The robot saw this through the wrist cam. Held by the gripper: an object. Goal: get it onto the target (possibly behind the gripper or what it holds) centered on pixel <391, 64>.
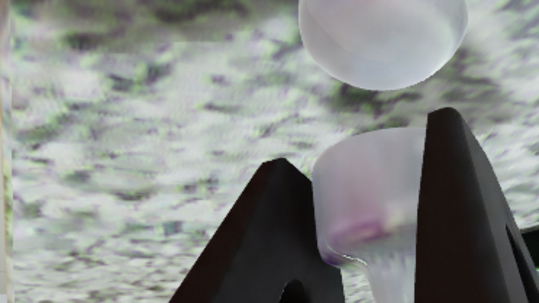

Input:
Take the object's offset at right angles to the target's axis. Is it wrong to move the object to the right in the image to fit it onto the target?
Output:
No
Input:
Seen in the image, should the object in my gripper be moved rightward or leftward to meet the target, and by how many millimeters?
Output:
Rightward, 2.1 mm
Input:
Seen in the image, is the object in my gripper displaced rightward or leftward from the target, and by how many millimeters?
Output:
Leftward, 2.1 mm
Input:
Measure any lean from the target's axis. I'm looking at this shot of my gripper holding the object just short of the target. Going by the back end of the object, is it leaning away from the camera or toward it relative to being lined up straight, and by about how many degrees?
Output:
Away from the camera, 7°
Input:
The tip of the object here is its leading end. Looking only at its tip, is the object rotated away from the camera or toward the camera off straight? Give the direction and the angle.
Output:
Toward the camera, 7°
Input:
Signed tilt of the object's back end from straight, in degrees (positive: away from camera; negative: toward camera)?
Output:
+7°
